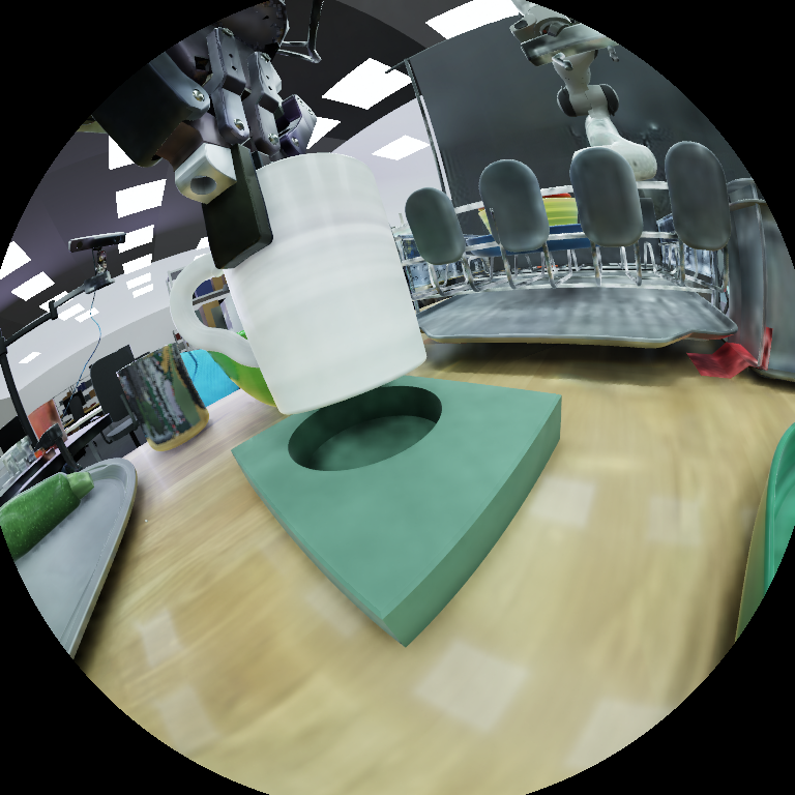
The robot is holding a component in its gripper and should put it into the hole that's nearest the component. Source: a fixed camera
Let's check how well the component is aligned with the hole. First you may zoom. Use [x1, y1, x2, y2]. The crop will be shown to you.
[200, 100, 670, 570]
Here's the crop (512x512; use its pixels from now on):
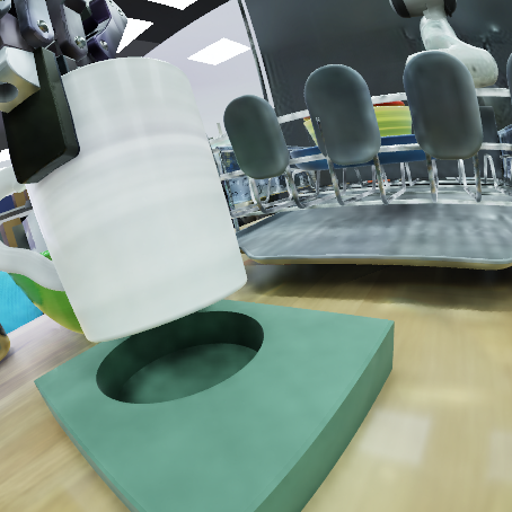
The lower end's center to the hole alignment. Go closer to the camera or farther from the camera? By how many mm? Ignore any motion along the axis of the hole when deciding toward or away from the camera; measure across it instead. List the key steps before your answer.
Lower end at (167, 308), hole at (177, 348)
Gap along the axis ≈ 15.7 mm
Pushed straight in, it lands at (178, 344)
Its miss has a component of 3.1 px farther from the camera
Scale that way ≈ 1.08 px/mm
Offset = 3.1 / 1.08 = 2.9 mm
Answer: Closer, 2.9 mm
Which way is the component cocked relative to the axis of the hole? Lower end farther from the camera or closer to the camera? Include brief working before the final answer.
If it were straight, the component would be seen about 72° from end-on
It's seen about 83° from end-on
Its tail end leans 83 - 72 = 11° farther from the camera, so its lower end points closer to the camera
Answer: Closer
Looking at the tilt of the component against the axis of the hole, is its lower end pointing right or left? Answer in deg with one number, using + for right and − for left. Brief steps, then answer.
Lower end at (167, 308)
50 mm back along its center line: (123, 185)
If it were straight, that would be at (129, 178)
The difference has a component of 7.3 px left
At about 2.76 px/mm, that's 7.3 / 2.76 = 2.6 mm
Its tail end leans asin(2.6 / 50) = 3° that way, so its lower end points right
Answer: 3
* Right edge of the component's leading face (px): (244, 280)
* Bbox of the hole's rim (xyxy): [96, 311, 263, 403]
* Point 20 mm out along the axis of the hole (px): (162, 300)
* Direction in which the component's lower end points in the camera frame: [0.32, 0.92, 0.22]
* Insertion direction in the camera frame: [0.23, 0.89, 0.39]
